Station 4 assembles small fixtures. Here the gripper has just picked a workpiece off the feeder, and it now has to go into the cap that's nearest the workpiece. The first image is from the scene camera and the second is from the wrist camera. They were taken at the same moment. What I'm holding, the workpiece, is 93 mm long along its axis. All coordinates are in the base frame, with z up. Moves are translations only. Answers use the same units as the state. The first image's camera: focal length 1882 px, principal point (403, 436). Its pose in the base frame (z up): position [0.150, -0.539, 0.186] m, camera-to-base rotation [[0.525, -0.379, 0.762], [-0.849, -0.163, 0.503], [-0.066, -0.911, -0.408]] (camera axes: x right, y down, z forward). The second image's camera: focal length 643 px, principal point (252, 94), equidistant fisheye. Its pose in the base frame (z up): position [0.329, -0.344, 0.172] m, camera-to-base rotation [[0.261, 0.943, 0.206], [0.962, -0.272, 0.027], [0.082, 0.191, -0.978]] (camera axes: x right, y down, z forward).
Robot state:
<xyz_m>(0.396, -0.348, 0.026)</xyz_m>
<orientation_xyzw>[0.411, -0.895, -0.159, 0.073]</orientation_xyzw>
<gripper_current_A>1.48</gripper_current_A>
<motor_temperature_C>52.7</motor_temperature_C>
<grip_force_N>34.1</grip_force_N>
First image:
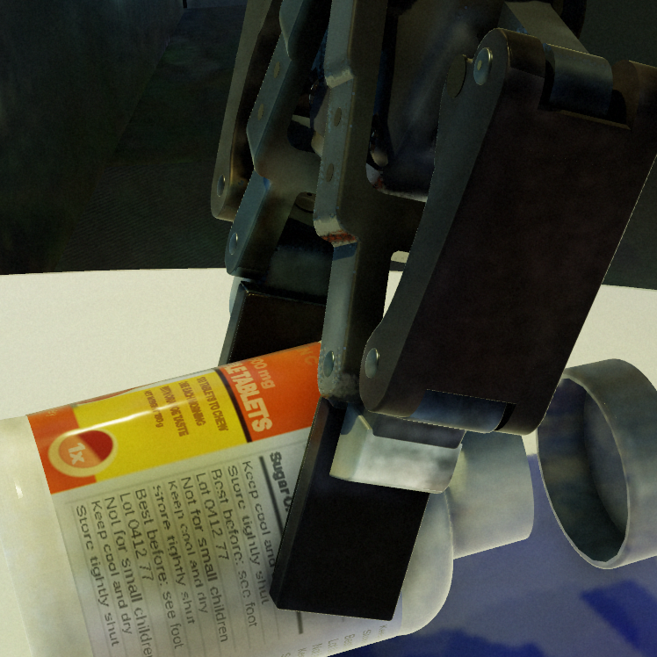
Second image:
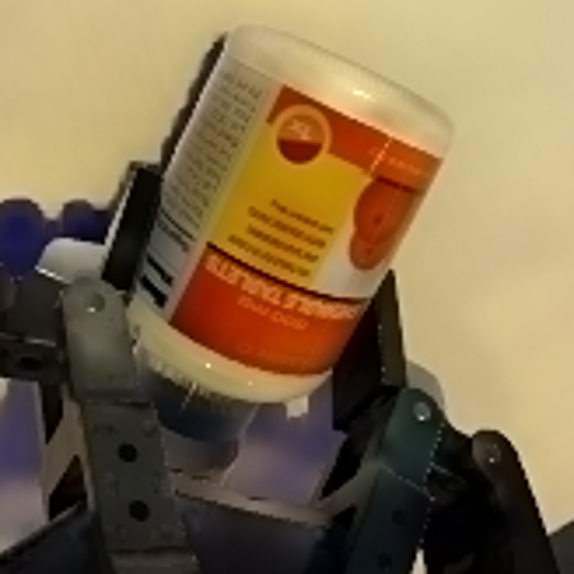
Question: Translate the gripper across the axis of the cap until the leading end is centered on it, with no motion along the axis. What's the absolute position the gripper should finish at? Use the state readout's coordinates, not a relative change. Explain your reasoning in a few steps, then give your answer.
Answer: Now at (0.396, -0.348, 0.026)
Move by (0.001, 0.002, -0.009)
x: 0.396 + 0.001 = 0.397
y: -0.348 + 0.002 = -0.346
z: 0.026 - 0.009 = 0.017
Answer: (0.397, -0.346, 0.017)
